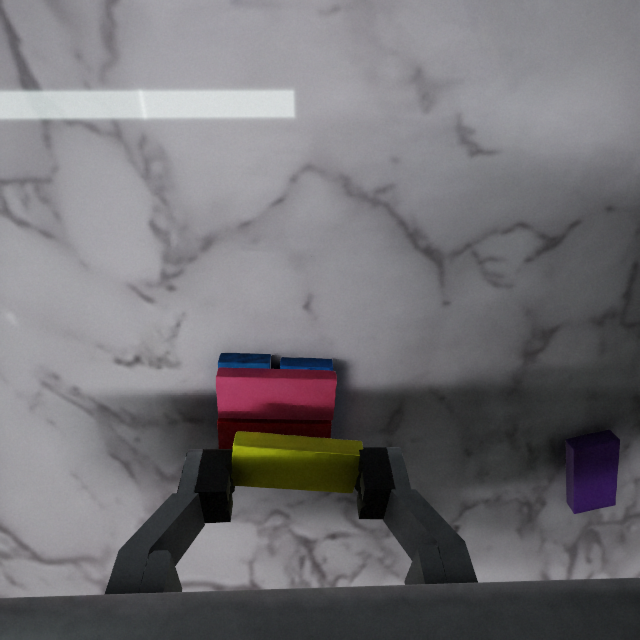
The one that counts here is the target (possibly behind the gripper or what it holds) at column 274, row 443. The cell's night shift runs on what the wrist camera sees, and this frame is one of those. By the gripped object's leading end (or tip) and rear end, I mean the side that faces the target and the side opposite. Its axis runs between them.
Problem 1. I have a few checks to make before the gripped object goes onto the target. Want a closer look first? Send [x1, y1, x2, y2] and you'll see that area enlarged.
[160, 270, 450, 560]
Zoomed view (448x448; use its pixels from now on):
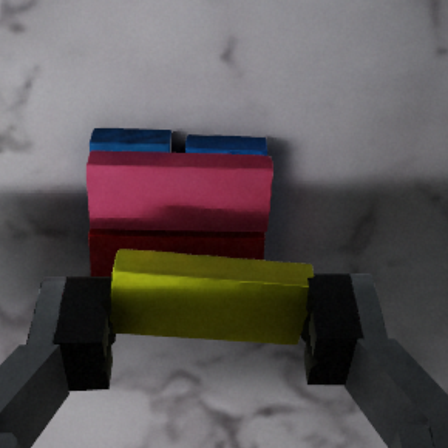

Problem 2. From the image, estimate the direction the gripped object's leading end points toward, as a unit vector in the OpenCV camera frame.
[-0.06, -0.52, 0.85]

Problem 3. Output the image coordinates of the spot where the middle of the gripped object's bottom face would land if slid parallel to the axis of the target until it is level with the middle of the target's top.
(210, 242)

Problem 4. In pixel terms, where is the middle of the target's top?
(177, 267)

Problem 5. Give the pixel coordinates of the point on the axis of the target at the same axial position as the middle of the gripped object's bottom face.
(173, 312)

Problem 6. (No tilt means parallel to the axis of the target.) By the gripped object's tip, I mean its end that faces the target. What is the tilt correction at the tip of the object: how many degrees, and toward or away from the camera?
4° away from the camera

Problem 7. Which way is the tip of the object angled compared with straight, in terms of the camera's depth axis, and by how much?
Toward the camera, 4°

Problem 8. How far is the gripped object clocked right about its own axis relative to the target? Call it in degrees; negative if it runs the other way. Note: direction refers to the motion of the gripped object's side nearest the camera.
6

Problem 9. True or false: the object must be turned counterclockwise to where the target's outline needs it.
True

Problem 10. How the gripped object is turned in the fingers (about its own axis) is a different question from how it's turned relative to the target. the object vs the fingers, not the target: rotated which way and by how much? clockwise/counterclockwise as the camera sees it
clockwise, 7°

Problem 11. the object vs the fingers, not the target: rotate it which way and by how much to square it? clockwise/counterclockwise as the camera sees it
counterclockwise, 7°

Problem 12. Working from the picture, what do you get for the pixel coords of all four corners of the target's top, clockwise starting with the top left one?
(86, 235), (266, 238), (261, 297), (90, 295)

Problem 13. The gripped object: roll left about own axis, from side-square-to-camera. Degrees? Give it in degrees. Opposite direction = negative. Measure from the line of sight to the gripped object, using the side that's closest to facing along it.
-8

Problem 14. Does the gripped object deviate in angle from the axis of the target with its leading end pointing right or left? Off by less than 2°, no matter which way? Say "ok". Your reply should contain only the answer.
ok

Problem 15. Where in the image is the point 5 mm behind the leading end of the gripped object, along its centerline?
(210, 303)

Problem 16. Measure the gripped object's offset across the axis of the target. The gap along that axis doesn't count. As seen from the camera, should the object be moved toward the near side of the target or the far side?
far

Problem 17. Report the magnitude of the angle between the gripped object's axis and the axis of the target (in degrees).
4°
